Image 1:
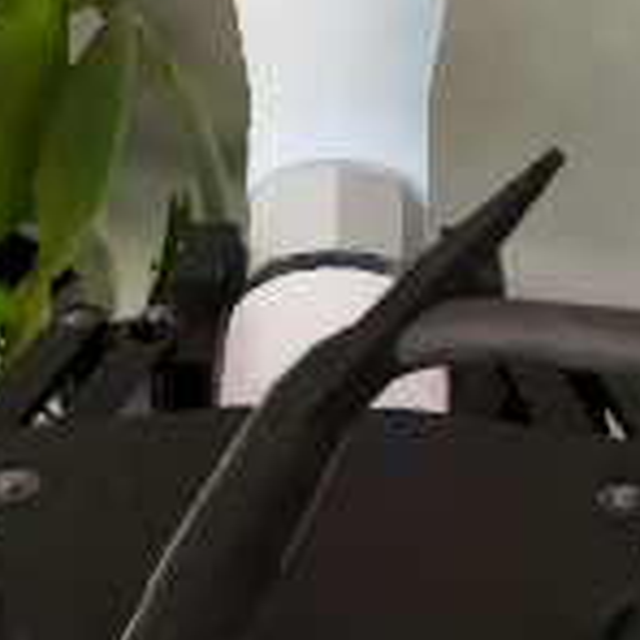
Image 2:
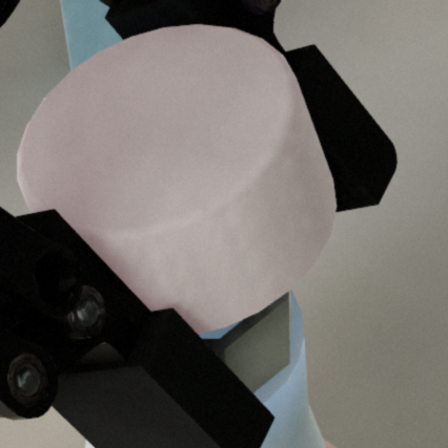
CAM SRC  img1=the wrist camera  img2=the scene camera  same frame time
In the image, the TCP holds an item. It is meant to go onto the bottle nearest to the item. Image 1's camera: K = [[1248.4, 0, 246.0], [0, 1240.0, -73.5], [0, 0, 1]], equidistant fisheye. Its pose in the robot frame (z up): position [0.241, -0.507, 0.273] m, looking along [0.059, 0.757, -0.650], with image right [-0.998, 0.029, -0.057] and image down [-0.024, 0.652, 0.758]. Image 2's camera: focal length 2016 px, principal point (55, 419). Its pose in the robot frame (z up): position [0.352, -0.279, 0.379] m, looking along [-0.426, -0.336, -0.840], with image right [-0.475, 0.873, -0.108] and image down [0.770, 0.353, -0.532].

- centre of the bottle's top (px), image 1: (336, 285)
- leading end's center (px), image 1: (336, 337)
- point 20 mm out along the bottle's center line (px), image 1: (332, 420)
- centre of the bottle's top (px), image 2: (184, 262)
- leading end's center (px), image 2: (198, 227)
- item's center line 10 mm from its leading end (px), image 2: (170, 163)
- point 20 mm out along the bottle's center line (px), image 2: (173, 144)
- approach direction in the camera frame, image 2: [0.11, 0.53, 0.84]
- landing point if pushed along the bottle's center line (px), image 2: (201, 266)
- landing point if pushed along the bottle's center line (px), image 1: (337, 291)
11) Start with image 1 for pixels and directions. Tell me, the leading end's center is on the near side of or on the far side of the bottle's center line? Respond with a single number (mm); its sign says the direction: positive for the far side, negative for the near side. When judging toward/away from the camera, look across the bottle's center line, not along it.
2.0
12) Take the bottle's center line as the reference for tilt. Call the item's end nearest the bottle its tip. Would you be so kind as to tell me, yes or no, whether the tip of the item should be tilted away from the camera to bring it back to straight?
No
